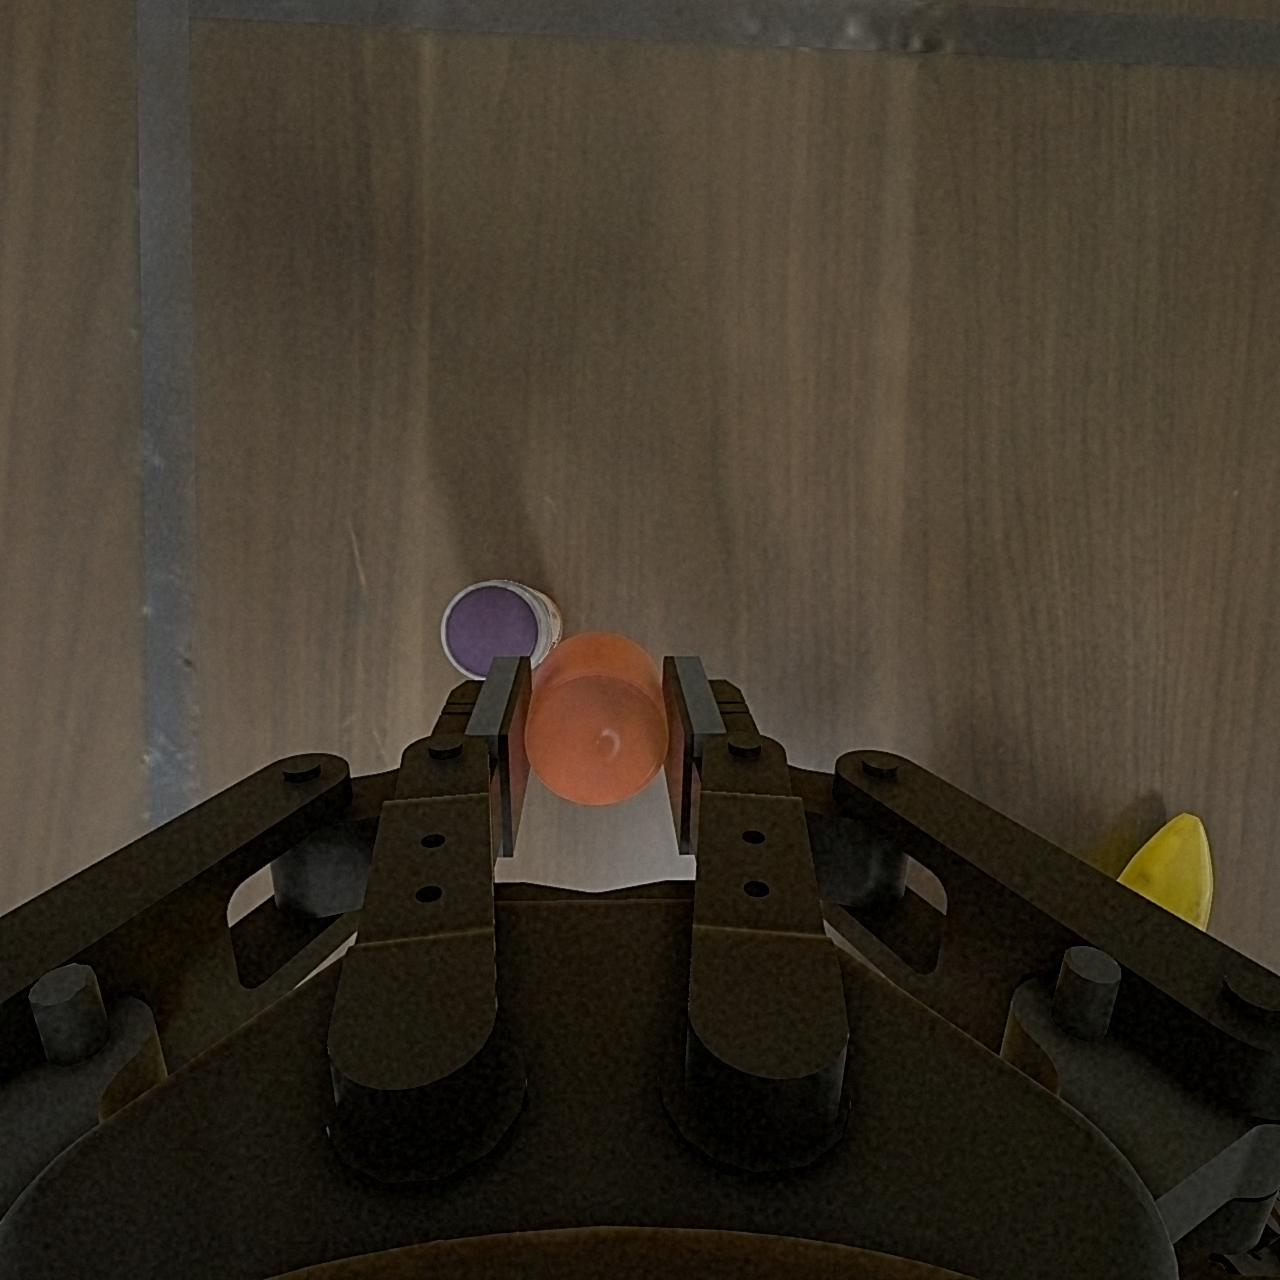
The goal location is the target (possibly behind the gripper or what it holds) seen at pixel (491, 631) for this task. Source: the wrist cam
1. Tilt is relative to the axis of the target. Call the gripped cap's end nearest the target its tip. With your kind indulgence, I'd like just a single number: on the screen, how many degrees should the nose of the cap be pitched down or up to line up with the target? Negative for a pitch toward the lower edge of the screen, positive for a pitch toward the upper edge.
-15°

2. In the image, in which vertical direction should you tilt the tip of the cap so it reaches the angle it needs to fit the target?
Down

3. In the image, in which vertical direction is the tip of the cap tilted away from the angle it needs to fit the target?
Up

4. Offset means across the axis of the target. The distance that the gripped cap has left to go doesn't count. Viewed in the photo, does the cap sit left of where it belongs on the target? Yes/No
No

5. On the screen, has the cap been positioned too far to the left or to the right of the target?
It has been positioned too far to the right.

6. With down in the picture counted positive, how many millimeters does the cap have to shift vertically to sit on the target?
-12.3 mm

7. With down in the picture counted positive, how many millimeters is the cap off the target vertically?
12.3 mm

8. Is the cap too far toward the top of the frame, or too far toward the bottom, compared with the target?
Too far toward the bottom
